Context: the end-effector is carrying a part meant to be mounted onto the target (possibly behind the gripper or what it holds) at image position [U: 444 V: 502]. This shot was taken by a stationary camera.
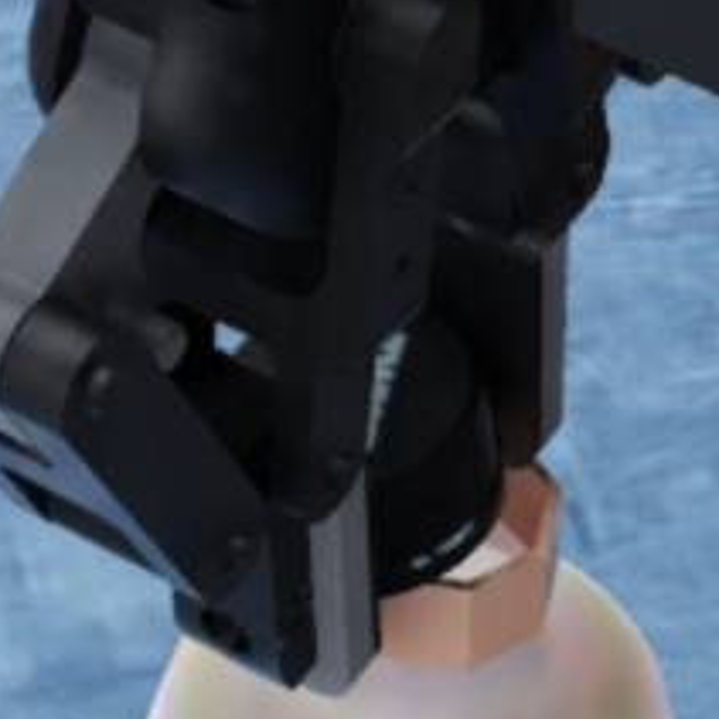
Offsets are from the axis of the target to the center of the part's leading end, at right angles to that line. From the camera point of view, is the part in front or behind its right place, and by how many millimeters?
In front, 2.6 mm
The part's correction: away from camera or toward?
Away from the camera.
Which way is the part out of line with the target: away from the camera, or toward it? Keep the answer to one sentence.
It is out of line toward the camera.
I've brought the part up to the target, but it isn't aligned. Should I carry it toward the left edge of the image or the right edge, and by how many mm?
The right edge, 9.2 mm
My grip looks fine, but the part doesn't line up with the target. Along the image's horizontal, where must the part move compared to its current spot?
To the right of it.
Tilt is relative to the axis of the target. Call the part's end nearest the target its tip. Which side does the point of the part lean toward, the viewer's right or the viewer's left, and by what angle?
The viewer's right, 10.1°
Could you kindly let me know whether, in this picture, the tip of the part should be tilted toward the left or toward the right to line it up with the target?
The tip should be tilted toward the left.
